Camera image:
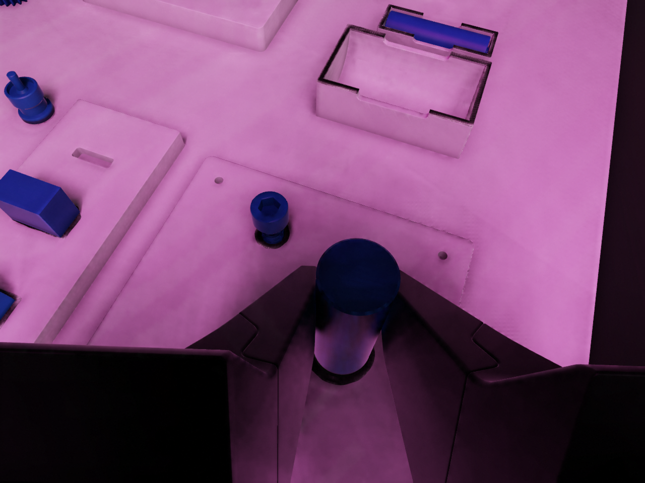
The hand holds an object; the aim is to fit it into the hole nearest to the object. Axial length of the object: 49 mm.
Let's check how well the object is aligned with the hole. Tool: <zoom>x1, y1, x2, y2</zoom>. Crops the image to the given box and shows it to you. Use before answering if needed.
<zoom>260, 200, 500, 440</zoom>
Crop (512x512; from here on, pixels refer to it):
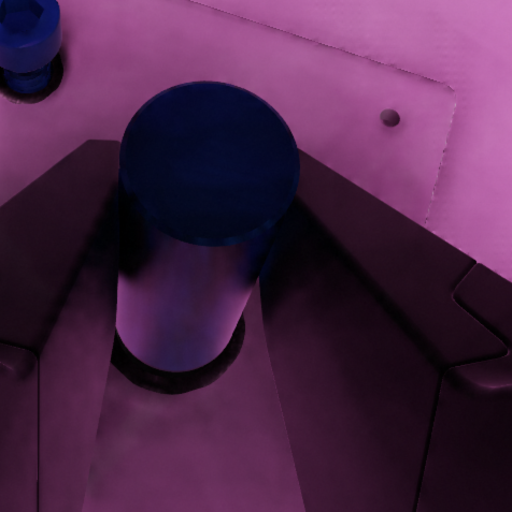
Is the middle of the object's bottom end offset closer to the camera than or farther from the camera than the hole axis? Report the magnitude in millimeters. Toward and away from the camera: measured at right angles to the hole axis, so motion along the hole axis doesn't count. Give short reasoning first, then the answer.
Bottom at [174, 311], hole at [171, 320]
Gap along the axis ≈ 21.1 mm
Pushed straight in, it lands at [166, 351]
Its miss has a component of 30.5 px closer to the camera
Scale that way ≈ 6.55 px/mm
Offset = 30.5 / 6.55 = 4.7 mm
So: 4.7 mm closer
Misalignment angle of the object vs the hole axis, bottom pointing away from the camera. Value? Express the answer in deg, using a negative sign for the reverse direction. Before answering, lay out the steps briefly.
If it were straight, the object would be seen about 16° from end-on
It's seen about 16° from end-on
Its upper end leans 16 - 16 = 0°
So: 0
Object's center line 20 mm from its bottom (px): [185, 263]
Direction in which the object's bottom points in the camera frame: [-0.03, 0.47, 0.88]
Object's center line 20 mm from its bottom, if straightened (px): [185, 261]
